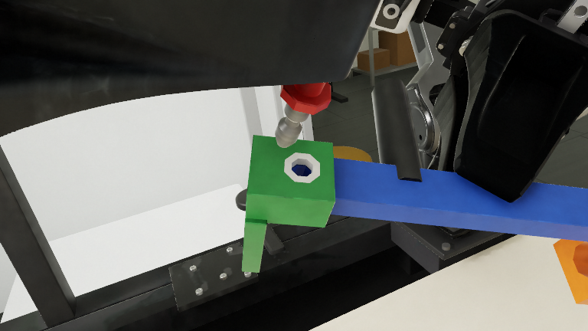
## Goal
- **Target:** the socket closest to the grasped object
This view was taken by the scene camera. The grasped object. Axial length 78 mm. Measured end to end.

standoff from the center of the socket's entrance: 0.017 m
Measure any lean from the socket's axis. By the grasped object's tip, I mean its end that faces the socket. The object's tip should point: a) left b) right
b
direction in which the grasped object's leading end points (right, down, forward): [-0.28, 0.54, 0.79]
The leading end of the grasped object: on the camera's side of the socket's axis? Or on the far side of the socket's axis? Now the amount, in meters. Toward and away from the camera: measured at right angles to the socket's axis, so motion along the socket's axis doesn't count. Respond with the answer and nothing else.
camera's side, 0.006 m
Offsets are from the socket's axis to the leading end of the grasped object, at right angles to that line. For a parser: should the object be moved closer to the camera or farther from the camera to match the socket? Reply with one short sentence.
It should be moved farther from the camera.
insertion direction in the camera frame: [-0.13, 0.58, 0.80]
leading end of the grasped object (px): (282, 143)
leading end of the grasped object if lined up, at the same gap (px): (311, 131)
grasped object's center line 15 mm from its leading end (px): (299, 105)
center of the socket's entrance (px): (302, 167)
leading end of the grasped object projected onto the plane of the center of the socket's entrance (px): (276, 179)
